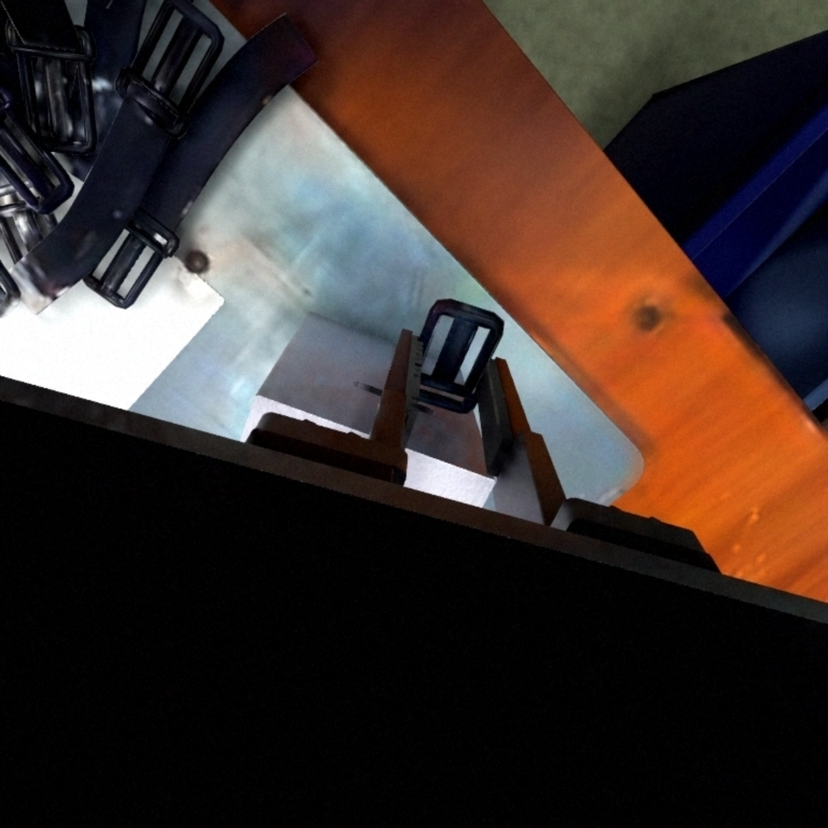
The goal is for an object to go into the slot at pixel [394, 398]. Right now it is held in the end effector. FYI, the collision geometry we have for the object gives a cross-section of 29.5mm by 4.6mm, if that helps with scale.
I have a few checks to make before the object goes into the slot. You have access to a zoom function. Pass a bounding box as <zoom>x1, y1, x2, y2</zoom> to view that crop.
<zoom>270, 250, 500, 480</zoom>
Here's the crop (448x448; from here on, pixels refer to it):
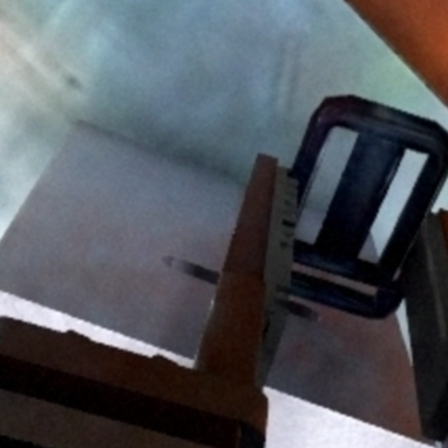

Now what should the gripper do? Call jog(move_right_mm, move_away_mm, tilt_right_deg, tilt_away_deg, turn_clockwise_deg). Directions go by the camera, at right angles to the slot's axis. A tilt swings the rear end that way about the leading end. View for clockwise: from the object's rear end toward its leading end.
jog(-12.8, -0.3, 2, 25, -2)

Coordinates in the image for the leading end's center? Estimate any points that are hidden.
(314, 299)

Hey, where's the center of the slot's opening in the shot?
(242, 288)

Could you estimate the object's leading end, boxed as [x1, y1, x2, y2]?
[243, 274, 384, 324]

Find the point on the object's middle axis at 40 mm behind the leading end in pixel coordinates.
(386, 130)

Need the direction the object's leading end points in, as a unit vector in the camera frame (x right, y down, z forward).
[-0.26, 0.65, 0.71]

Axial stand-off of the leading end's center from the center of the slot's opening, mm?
3.6 mm

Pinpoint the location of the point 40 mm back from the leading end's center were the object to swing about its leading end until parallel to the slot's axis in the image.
(406, 97)

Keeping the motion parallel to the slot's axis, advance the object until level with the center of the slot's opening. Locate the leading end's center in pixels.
(306, 316)
